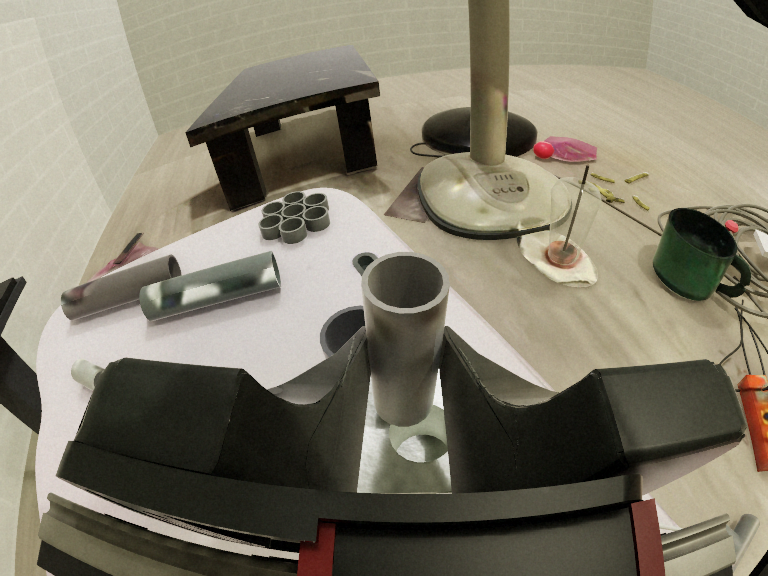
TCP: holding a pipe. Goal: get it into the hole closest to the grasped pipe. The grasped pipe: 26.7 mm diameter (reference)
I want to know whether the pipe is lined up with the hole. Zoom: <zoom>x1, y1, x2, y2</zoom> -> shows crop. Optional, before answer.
<zoom>270, 240, 550, 520</zoom>
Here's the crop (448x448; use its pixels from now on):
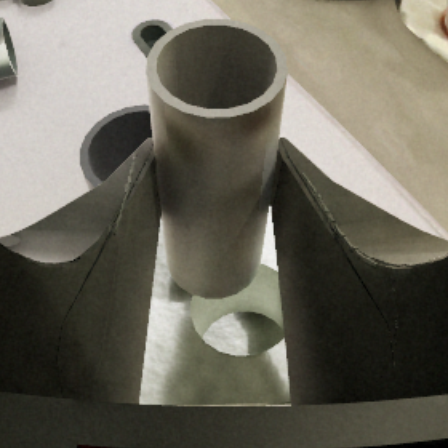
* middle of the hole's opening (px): (243, 306)
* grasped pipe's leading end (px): (213, 256)
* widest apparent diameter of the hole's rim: 107 px
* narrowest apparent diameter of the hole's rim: 94 px
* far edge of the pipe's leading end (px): (211, 216)
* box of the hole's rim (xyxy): [190, 261, 296, 355]
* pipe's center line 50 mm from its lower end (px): (215, 148)
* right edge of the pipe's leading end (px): (261, 253)
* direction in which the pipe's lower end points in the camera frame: [0.03, 0.70, 0.71]
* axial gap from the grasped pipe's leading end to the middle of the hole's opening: 4 mm
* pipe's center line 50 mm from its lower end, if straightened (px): (201, 145)
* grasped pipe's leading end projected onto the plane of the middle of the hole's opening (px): (214, 263)
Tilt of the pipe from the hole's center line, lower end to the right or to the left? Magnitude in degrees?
left, 3°
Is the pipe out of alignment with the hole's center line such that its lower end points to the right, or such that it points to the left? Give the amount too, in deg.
left, 3°
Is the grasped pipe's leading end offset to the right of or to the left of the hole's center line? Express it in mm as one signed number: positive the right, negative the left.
-7
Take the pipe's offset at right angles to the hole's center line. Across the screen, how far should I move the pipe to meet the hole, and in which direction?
7 mm to the right
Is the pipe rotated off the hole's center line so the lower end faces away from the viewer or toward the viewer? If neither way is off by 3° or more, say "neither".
neither
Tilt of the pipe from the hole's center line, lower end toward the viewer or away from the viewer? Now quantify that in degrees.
away, 1°
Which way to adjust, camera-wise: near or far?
Near.
